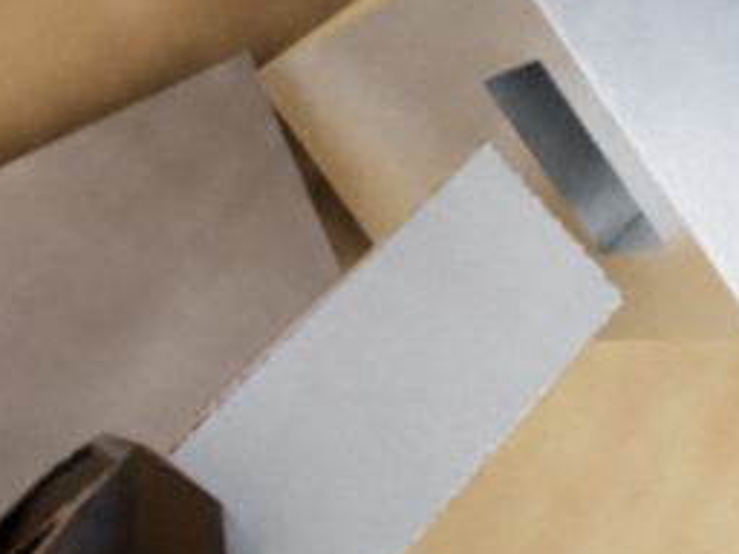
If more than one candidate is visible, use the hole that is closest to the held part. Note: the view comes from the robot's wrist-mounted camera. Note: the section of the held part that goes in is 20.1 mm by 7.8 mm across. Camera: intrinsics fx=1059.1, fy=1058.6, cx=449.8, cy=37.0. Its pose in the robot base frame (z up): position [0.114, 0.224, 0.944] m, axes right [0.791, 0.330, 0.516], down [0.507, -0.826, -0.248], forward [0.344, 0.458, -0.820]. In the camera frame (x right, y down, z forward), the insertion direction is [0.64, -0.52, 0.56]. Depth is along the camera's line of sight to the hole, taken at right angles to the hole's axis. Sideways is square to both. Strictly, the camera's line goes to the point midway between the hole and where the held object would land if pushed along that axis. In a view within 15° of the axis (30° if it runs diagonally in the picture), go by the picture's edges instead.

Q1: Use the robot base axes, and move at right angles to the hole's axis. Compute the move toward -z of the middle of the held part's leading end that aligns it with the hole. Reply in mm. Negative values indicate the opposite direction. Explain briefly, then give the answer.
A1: Move to the right ≈ -2.1 mm, along [0.85, -0.41, 0.33]
Move away from the viewer ≈ -4.1 mm, along [0.30, -0.15, -0.94]
z: -2.1 × 0.33 + -4.1 × -0.94 = 3.2 mm
Answer: -3.2
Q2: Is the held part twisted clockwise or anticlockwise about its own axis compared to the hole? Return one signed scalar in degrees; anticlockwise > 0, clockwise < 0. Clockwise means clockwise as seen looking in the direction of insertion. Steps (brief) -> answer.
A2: Across its leading end, its midline runs from (475, 147) to (613, 297)
Matched to the hole, that would run from (483, 144) to (602, 298)
So it's rolled about 13° anticlockwise
Answer: 13
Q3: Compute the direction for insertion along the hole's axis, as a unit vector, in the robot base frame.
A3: [0.44, 0.90, 0.00]
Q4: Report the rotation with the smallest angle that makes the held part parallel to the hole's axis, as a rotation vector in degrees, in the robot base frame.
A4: [-8, 4, -3]
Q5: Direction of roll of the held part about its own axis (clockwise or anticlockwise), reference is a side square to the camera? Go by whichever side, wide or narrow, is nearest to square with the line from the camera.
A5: clockwise
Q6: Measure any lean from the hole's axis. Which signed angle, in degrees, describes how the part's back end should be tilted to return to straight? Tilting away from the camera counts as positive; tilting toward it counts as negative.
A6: -9°
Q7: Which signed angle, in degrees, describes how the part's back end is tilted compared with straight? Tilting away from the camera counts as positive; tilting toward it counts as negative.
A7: +9°
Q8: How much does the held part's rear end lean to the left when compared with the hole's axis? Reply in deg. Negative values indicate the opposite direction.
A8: 0
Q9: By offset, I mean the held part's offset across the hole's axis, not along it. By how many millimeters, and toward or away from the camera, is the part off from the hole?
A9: 4.1 mm away from the camera.
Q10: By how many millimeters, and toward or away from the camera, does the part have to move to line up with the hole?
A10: 4.1 mm toward the camera.
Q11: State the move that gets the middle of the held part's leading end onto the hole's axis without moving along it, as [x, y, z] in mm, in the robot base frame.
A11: [-3.0, 1.5, 3.1]
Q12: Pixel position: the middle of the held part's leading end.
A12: (543, 222)
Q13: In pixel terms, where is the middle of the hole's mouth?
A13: (571, 162)
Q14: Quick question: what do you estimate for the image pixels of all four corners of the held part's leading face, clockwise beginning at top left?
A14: (464, 157), (487, 138), (629, 293), (597, 302)
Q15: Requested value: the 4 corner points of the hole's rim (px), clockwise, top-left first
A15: (481, 81), (538, 58), (667, 247), (601, 255)
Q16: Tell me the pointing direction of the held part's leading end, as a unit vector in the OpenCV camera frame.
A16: [0.68, -0.59, 0.43]
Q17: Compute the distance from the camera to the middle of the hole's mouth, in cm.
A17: 10.6 cm
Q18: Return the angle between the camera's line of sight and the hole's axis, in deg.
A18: 55
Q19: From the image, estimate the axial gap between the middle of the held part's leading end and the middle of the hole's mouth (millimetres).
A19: 4.7
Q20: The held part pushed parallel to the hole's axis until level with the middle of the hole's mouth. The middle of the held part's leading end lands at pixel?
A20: (571, 193)
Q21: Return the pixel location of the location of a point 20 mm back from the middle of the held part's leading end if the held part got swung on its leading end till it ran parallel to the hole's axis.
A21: (409, 362)
